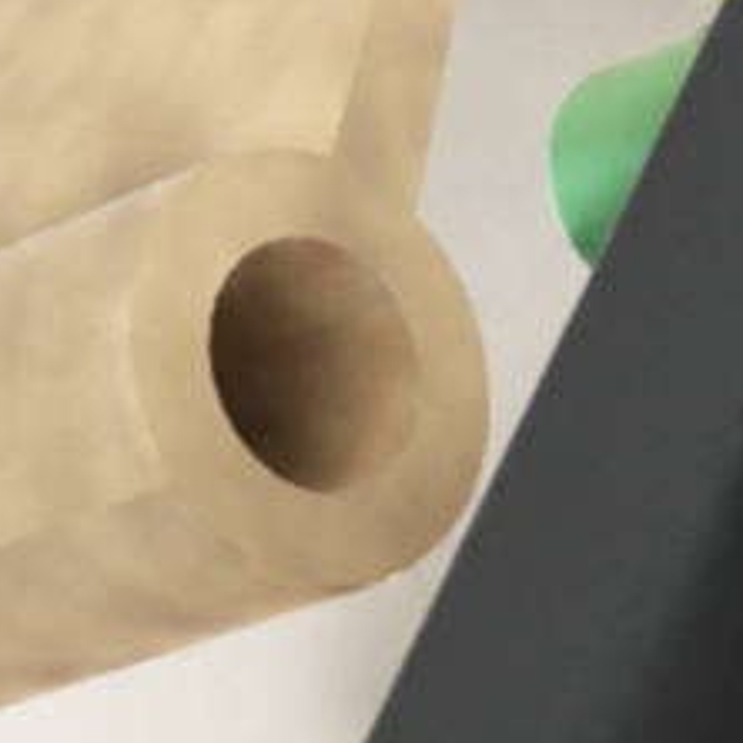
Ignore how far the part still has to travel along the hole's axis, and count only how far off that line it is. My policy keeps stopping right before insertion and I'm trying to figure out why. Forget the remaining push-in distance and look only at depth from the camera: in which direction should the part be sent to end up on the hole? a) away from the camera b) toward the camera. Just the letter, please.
a
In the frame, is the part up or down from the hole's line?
It's up from the line in the frame.
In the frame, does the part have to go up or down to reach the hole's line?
It has to go down in the frame.
